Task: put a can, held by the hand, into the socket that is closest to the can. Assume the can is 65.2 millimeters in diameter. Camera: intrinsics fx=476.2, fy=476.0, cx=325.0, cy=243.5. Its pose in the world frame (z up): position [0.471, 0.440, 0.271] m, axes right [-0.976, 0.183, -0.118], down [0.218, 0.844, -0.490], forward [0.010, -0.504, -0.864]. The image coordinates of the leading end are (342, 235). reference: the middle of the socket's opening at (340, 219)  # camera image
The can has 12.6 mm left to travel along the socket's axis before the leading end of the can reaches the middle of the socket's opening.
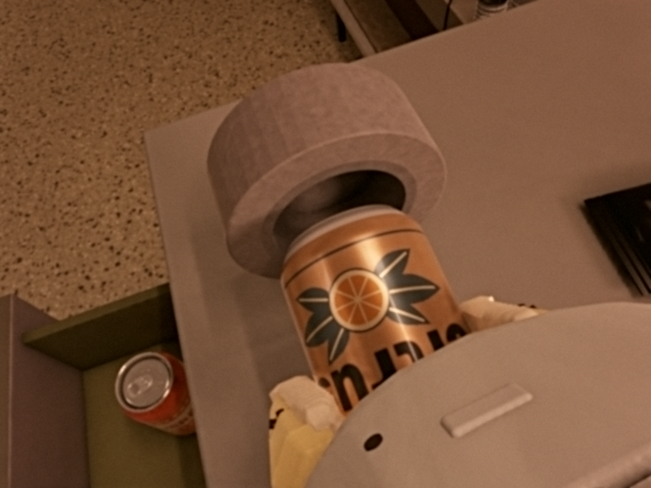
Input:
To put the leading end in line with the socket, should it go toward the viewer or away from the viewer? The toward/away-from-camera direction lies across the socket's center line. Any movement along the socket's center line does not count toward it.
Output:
away
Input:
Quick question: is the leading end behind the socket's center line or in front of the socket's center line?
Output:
in front
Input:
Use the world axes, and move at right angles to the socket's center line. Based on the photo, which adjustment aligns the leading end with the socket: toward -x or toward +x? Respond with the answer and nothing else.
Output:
-x
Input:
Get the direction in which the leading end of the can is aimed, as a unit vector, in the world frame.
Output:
[0.15, -0.97, 0.18]
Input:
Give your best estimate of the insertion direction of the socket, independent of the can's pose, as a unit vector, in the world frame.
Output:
[0.14, -0.99, 0.00]
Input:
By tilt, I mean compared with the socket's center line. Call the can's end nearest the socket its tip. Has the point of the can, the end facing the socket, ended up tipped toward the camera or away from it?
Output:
Toward the camera
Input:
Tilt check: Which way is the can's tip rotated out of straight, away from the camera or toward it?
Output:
The tip is rotated 10° toward the camera.
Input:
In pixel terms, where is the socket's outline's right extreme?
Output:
(405, 190)
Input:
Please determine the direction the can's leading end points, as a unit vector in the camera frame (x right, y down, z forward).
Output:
[-0.35, -0.87, 0.34]
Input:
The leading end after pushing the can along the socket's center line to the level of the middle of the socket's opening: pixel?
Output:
(332, 213)
